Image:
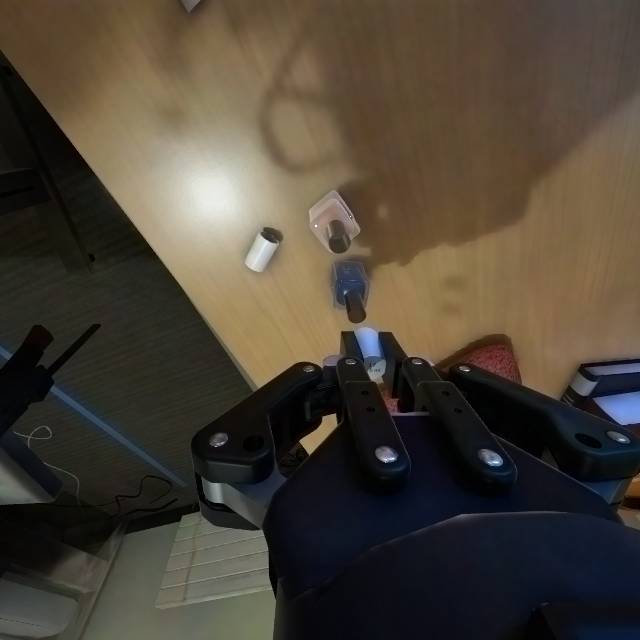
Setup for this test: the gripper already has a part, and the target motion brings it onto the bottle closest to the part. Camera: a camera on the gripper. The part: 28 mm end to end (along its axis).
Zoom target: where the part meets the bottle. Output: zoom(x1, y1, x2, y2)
zoom(300, 280, 420, 400)
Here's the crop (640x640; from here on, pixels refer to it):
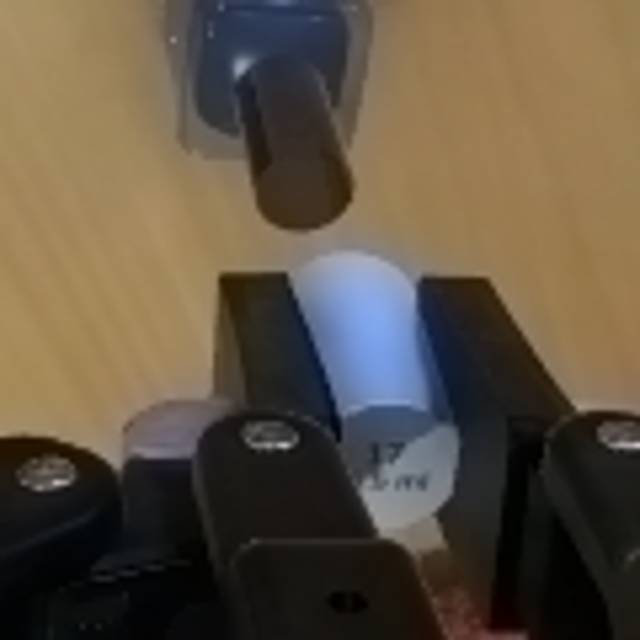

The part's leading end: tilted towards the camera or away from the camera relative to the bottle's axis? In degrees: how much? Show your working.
Leading end at (342, 315)
20 mm back along its center line: (370, 423)
If it were straight, that would be at (375, 435)
The difference has a component of 12.1 px towards the camera
At about 7.04 px/mm, that's 12.1 / 7.04 = 1.7 mm
Its back end leans asin(1.7 / 20) = 5° that way, so its leading end points away from the camera
Answer: away, 5°

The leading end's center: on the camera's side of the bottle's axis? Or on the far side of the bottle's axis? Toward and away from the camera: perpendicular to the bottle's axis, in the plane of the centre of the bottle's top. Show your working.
Leading end at (342, 315), bottle at (304, 191)
Gap along the axis ≈ 28.2 mm
Pushed straight on, it lands at (304, 180)
Its miss has a component of 10.8 px towards the camera
Scale that way ≈ 6.31 px/mm
Offset = 10.8 / 6.31 = 1.7 mm
Answer: camera's side

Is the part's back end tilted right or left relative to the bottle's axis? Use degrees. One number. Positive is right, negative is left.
-1
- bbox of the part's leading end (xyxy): [267, 251, 417, 376]
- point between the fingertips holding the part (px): (346, 355)
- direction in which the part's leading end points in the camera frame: [-0.01, -0.50, 0.87]
